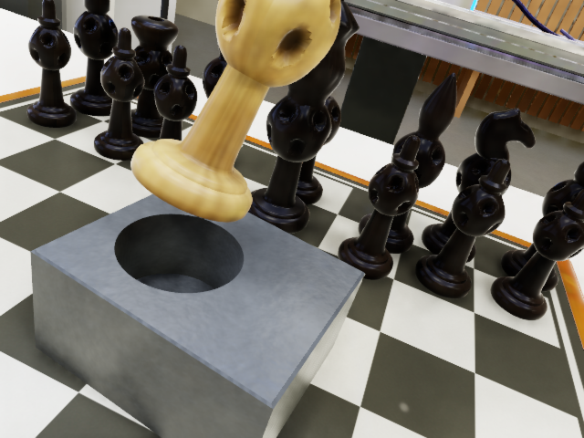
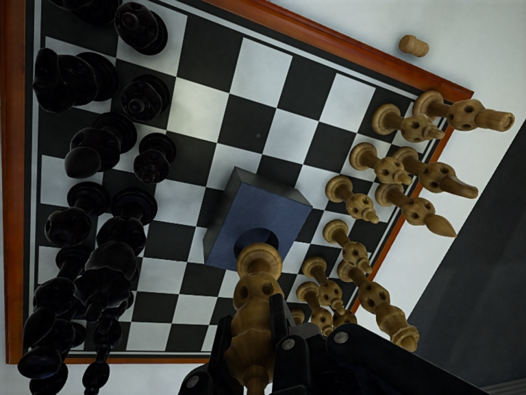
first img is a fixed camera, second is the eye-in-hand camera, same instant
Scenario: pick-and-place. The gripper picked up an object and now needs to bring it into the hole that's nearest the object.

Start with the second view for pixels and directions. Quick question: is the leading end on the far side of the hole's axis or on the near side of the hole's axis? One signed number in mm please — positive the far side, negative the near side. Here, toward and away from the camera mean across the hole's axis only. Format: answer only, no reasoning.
0.3
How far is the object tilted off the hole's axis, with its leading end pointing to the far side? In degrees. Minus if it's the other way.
17
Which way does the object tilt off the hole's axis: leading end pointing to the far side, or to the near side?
far side
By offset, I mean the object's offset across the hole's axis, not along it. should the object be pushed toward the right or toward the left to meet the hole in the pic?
toward the right
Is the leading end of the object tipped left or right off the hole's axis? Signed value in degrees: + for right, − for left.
8
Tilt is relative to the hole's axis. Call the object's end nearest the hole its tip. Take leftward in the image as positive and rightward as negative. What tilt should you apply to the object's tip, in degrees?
8°
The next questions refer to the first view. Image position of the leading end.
(189, 189)
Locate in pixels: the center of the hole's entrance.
(181, 249)
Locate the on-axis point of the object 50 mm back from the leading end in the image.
(270, 23)
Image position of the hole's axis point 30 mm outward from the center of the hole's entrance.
(195, 162)
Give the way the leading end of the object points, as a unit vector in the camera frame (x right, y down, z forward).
[-0.48, 0.83, 0.28]
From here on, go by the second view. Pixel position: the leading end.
(259, 263)
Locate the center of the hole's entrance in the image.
(256, 247)
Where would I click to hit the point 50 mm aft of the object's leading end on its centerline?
(258, 298)
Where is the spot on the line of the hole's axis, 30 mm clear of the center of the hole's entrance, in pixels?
(264, 270)
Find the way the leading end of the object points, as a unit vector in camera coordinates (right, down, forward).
[0.00, -0.19, 0.98]
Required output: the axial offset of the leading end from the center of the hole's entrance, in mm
20.0 mm
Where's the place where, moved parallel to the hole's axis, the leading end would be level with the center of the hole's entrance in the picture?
(254, 249)
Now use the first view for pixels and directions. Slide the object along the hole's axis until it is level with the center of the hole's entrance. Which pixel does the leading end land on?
(180, 245)
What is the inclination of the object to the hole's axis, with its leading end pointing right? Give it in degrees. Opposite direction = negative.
-15
